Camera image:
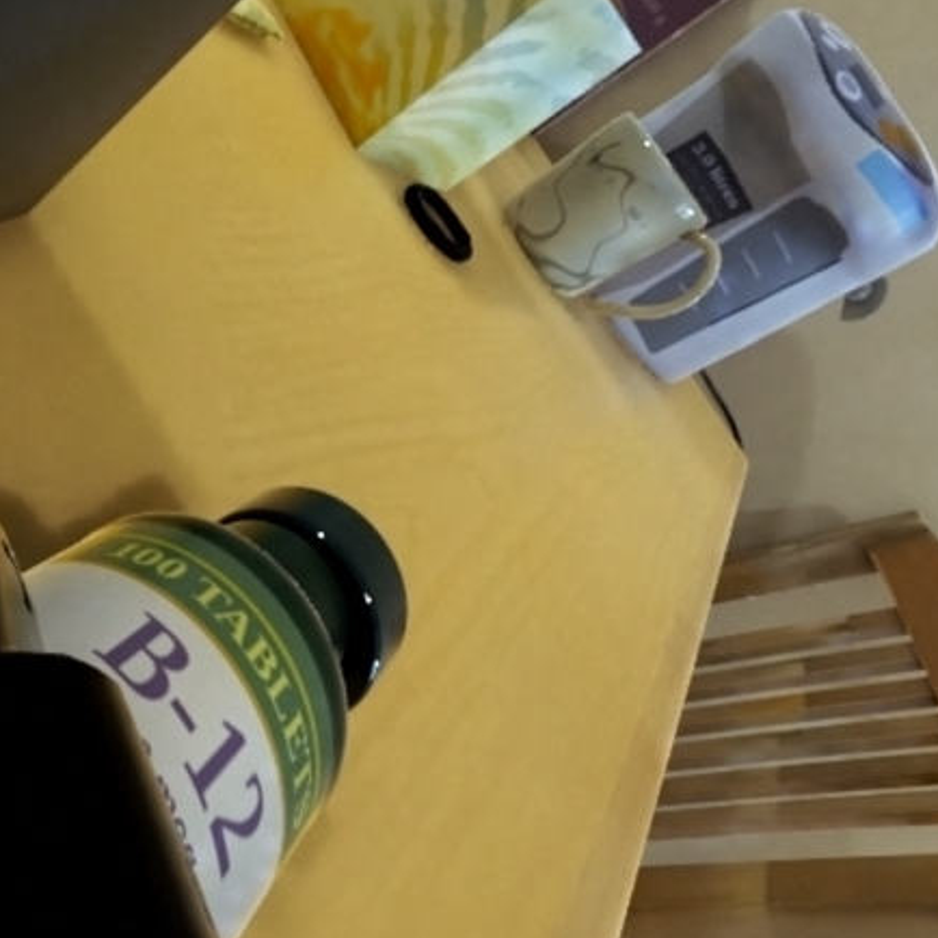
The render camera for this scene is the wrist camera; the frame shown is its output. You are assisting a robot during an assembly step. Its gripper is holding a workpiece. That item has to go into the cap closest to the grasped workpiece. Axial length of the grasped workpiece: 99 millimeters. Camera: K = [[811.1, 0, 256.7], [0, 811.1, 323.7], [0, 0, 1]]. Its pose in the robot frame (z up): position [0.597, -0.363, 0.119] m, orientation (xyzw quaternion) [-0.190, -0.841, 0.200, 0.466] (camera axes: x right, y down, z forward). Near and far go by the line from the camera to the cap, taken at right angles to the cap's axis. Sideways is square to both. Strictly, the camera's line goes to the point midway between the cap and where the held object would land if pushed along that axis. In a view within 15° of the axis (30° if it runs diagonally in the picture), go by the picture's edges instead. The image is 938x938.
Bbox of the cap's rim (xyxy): [199, 533, 354, 704]
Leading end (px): (266, 605)
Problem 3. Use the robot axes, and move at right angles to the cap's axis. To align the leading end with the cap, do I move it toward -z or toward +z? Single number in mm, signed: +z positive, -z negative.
-1
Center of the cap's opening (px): (273, 619)
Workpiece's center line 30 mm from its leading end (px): (166, 697)
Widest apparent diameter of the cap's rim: 185 px
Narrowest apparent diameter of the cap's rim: 140 px
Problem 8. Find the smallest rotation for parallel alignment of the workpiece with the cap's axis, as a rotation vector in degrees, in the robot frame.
[0, 1, 0]
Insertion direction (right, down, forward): [0.49, -0.13, 0.86]
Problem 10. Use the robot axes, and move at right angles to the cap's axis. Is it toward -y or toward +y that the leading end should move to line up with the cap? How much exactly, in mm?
+y, 3 mm
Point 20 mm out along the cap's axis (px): (211, 677)
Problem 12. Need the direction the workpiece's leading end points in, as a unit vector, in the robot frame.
[-1.00, -0.01, -0.02]
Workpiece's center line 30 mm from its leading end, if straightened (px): (164, 696)
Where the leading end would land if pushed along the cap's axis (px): (269, 602)
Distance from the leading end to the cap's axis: 3 mm
